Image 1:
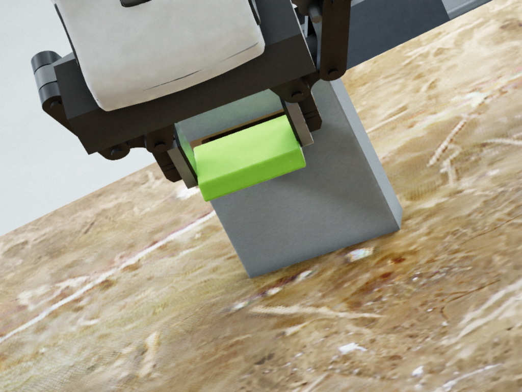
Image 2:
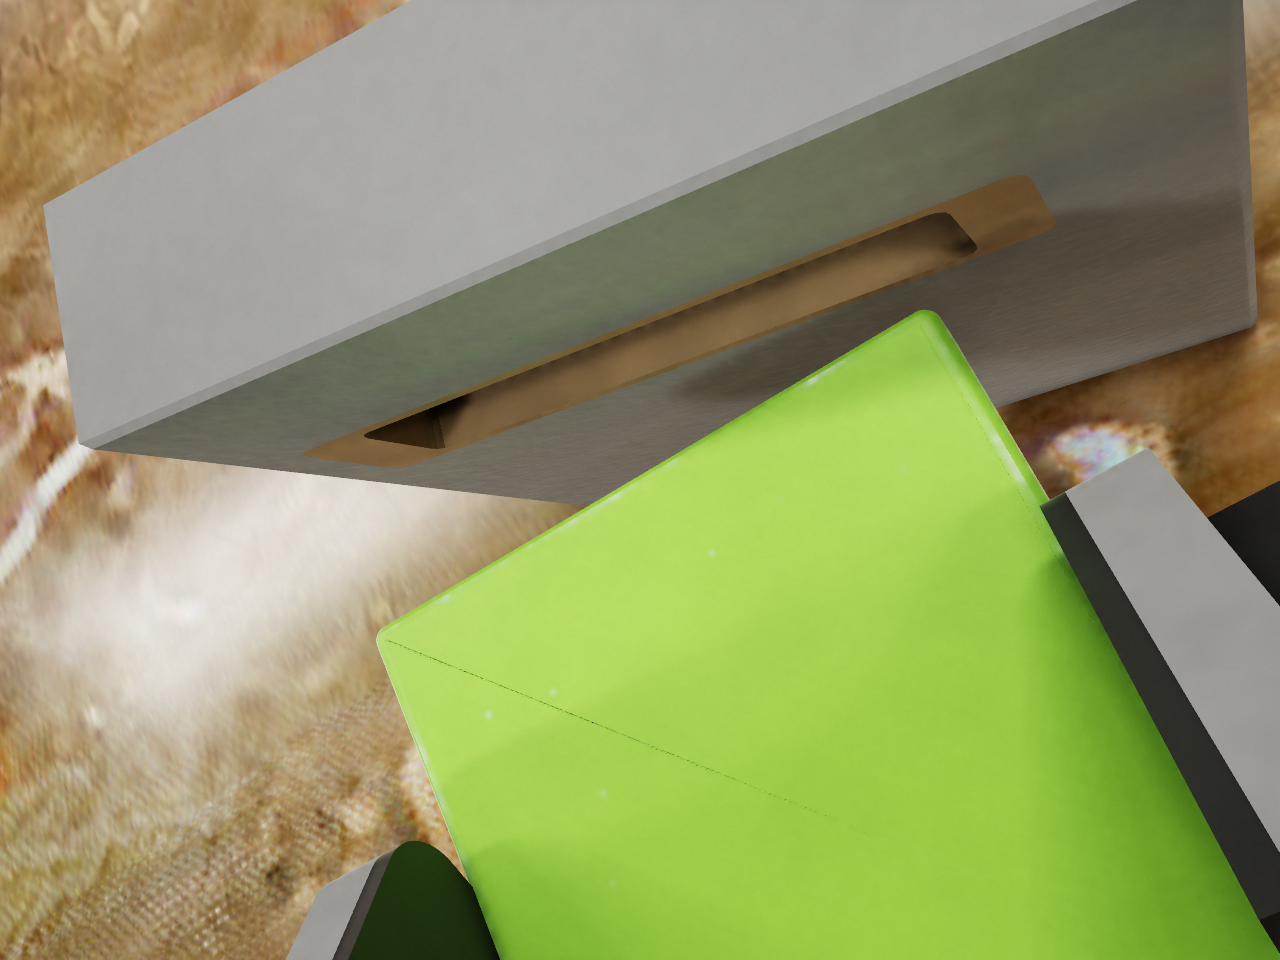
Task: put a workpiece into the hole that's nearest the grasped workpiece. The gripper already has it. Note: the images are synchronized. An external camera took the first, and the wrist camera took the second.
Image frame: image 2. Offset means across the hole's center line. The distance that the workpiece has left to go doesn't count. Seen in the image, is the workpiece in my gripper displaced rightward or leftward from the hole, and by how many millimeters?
Leftward, 2.6 mm
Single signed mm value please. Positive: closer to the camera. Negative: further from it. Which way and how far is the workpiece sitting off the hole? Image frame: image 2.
3.5
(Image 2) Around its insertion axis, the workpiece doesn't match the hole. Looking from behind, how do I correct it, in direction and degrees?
Counter-clockwise by 5°
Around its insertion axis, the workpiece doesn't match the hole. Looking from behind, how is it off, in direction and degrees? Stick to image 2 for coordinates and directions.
Clockwise by 5°
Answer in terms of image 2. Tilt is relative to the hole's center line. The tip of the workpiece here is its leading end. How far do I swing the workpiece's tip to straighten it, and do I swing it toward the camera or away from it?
8°, toward the camera
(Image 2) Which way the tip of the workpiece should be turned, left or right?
It should be turned to the right.
